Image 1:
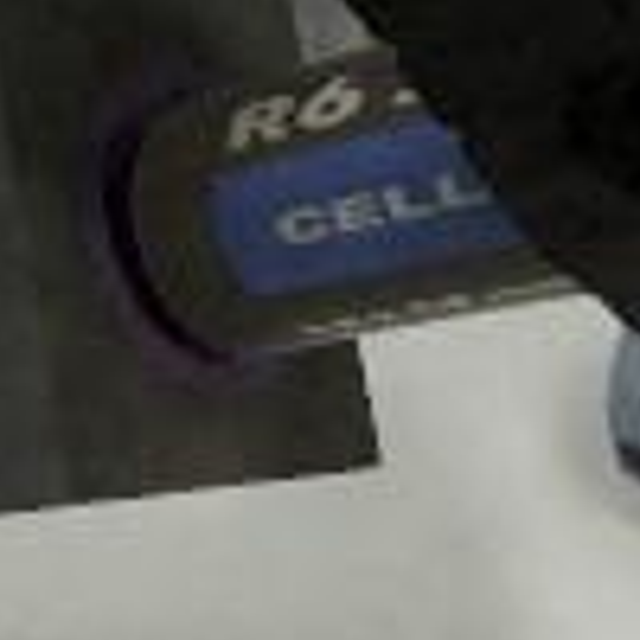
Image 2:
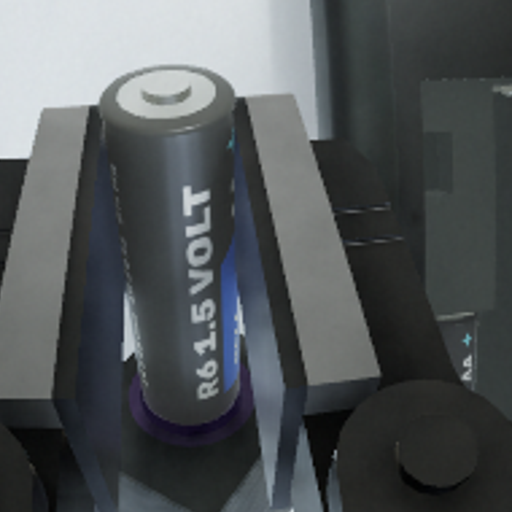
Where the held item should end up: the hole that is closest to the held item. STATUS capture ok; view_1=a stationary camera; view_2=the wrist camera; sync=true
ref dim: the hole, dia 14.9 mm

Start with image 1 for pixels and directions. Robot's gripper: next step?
It's lined up and straight, so push it straight in.
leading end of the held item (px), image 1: [213, 229]
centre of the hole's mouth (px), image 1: [199, 223]
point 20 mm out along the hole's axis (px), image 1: [547, 138]
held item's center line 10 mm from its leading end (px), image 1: [376, 189]
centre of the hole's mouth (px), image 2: [191, 393]
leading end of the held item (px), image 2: [190, 388]
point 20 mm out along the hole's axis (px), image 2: [184, 299]
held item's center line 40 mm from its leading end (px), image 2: [171, 161]
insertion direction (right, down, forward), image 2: [0.03, 0.84, 0.54]
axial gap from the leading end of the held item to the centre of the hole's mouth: 0 mm
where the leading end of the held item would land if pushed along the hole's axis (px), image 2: [190, 390]
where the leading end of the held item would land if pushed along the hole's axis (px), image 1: [206, 230]
